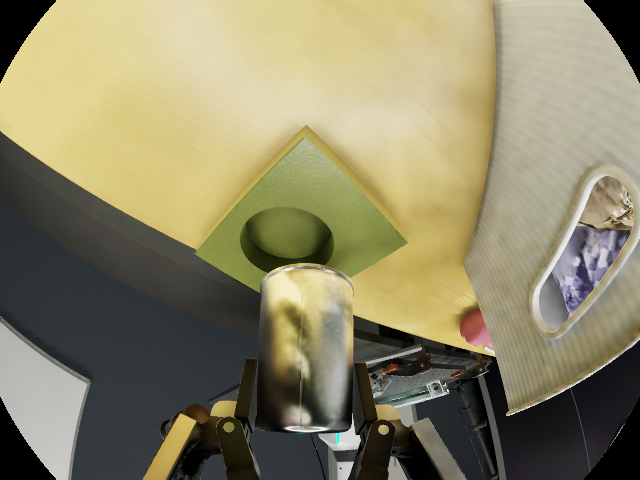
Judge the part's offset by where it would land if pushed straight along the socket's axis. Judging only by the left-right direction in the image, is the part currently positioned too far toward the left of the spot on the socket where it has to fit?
No
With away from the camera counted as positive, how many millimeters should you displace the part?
-12.7 mm
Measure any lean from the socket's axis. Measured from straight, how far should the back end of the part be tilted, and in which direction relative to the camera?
4°, toward the camera
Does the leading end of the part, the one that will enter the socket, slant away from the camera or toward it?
toward
